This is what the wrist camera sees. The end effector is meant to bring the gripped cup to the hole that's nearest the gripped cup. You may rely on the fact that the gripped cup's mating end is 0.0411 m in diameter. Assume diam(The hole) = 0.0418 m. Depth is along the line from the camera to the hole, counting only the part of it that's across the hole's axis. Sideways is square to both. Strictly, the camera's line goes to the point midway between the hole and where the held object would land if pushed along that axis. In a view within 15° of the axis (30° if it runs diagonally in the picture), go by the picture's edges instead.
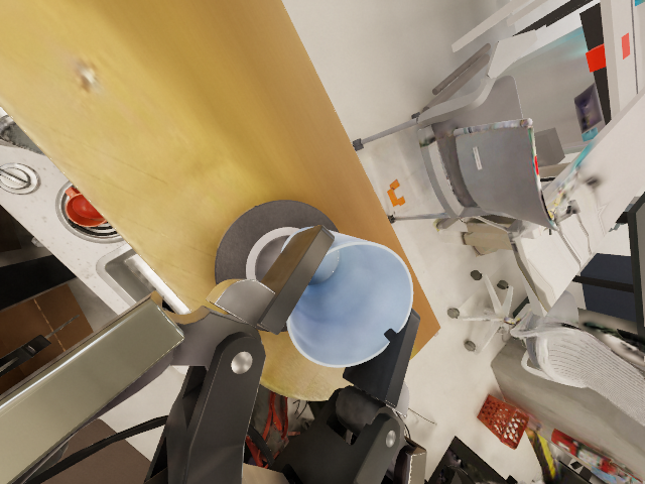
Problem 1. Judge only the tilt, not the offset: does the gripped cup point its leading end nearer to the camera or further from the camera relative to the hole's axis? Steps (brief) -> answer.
If it were straight, the gripped cup would be seen about 23° from end-on
It's seen about 22° from end-on
Its back end leans 23 - 22 = 1° nearer to the camera, so its leading end points further from the camera
So: further
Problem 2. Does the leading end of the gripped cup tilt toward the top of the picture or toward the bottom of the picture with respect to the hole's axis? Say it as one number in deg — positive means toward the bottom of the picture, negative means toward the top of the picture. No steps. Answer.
-9
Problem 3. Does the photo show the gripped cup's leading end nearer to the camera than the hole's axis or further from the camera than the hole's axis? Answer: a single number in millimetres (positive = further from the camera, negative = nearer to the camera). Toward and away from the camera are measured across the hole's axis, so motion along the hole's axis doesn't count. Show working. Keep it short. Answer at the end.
Leading end at [311, 256], hole at [288, 267]
Gap along the axis ≈ 10.8 mm
Pushed straight in, it lands at [305, 254]
Its miss has a component of 8.1 px further from the camera
Scale that way ≈ 1.44 px/mm
Offset = 8.1 / 1.44 = 5.6 mm
So: 5.6
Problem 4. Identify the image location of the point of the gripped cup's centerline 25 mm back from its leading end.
[322, 270]
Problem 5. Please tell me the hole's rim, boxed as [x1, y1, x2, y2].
[254, 235, 317, 298]
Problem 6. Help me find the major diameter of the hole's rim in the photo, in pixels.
66
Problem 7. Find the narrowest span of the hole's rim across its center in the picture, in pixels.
61
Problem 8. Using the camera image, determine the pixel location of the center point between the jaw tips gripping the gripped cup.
[357, 268]
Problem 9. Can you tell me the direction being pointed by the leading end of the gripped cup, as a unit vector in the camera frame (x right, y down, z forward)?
[-0.29, -0.22, 0.93]
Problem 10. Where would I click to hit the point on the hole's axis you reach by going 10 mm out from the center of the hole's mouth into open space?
[292, 270]
